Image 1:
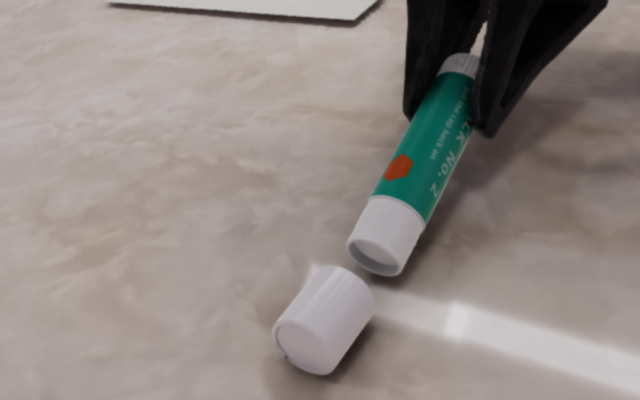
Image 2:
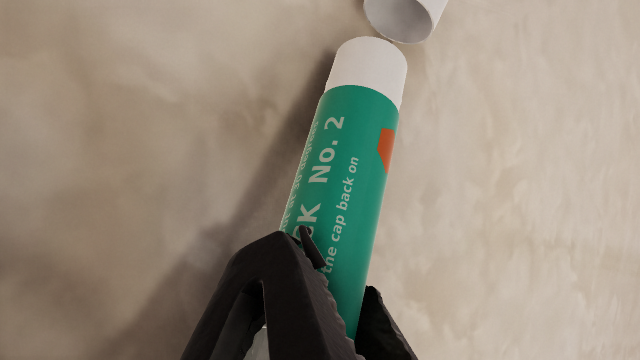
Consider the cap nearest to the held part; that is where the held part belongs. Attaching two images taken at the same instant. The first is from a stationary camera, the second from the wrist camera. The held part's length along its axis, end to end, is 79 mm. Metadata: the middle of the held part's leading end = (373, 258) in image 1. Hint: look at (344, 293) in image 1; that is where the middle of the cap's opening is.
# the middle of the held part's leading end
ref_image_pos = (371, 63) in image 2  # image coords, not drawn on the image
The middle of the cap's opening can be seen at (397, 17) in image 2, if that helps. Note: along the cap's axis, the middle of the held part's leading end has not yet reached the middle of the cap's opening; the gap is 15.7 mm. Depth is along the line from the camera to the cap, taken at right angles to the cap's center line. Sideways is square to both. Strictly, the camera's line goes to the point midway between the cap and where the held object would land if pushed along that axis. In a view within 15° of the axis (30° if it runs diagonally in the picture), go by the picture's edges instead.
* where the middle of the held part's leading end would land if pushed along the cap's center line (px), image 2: (396, 16)
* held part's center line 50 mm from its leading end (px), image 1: (437, 134)
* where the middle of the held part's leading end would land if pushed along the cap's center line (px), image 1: (346, 294)

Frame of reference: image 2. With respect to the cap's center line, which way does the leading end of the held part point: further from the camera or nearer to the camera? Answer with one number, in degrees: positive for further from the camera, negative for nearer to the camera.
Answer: 12
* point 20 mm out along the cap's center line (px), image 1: (378, 248)
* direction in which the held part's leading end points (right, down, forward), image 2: [0.24, -0.84, 0.49]

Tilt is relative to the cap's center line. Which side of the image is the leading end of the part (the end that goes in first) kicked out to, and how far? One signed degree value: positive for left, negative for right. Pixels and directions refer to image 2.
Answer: 10°

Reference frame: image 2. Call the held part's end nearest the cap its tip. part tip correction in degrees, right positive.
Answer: 10

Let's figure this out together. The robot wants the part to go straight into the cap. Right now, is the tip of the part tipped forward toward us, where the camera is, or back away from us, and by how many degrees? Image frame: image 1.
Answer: Back away from us, 13 degrees.

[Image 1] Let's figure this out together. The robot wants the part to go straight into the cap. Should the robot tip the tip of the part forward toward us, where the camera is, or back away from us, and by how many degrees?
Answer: Forward toward us, 13 degrees.
